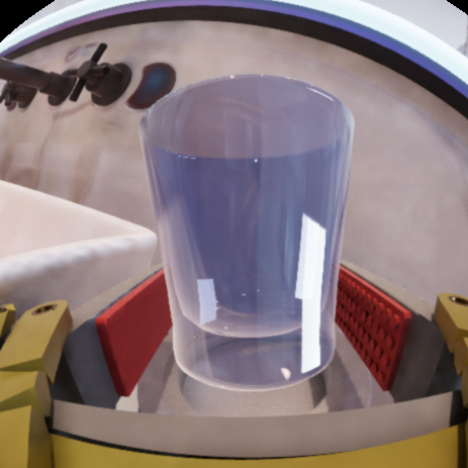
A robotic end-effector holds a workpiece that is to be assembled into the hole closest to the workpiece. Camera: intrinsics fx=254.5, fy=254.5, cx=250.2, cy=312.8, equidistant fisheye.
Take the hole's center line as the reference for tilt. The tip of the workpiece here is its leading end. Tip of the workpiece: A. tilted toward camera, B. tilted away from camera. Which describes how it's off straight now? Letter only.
A
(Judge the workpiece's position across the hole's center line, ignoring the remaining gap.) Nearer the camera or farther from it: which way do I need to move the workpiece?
Nearer the camera.
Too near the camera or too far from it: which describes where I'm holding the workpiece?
Too far from it.
